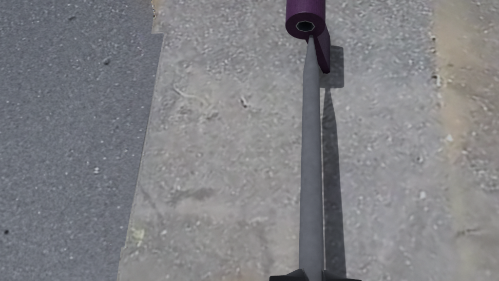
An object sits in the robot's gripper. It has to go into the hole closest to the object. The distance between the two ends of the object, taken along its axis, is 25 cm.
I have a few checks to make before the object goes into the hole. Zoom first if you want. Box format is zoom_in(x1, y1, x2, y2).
zoom_in(250, 0, 350, 100)
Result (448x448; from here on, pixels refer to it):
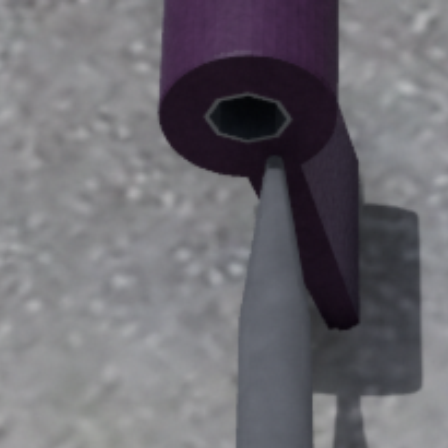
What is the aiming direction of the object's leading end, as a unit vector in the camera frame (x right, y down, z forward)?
[0.06, -0.82, 0.58]
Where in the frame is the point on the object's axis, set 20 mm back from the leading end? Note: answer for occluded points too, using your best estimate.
(274, 286)
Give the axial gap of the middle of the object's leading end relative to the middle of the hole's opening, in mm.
0.9
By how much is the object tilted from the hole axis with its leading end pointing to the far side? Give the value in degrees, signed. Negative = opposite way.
4
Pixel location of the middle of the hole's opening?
(247, 118)
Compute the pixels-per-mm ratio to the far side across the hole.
5.9
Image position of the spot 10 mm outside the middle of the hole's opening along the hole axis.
(246, 183)
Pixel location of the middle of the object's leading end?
(274, 161)
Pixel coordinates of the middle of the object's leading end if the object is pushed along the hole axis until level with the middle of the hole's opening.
(274, 155)
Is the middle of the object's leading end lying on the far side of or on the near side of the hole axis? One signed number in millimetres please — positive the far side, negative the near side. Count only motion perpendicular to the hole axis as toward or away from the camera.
6.4
